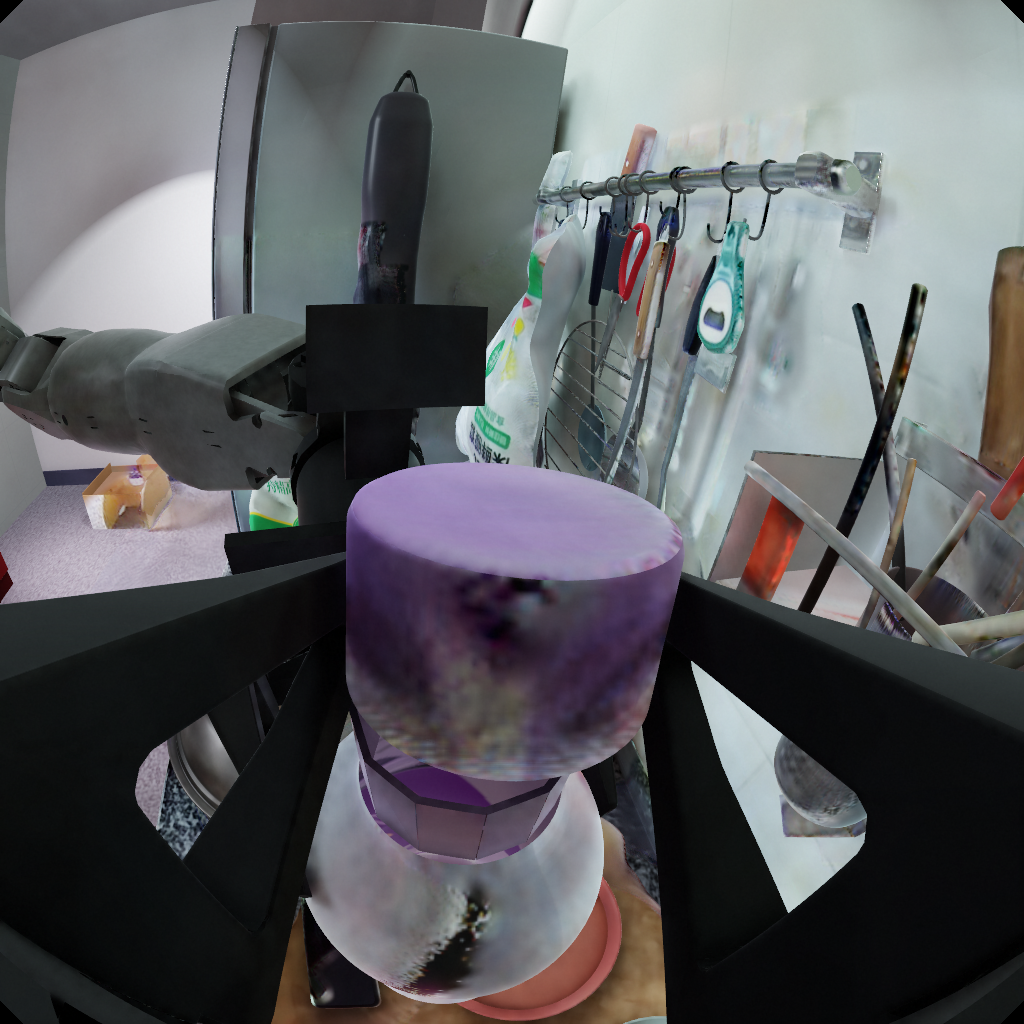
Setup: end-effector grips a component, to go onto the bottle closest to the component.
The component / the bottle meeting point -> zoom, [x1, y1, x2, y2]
[210, 474, 760, 1024]
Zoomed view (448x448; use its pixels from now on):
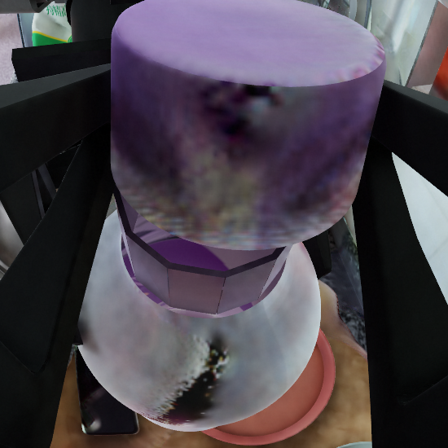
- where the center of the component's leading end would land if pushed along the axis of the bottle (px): (230, 192)
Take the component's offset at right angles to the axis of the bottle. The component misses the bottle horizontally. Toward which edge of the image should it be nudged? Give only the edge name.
left
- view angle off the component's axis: 53°
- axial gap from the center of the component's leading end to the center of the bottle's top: 12.3 mm
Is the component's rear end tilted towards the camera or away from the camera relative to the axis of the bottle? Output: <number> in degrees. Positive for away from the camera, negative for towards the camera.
13
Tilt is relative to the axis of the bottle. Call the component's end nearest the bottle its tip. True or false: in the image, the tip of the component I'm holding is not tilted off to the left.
True
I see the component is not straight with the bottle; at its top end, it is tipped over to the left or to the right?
It is tipped to the left.
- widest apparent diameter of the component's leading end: 247 px
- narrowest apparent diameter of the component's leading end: 151 px
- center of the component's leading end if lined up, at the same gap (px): (215, 154)
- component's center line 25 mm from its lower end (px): (250, 38)
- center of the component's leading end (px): (236, 157)
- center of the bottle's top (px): (211, 189)
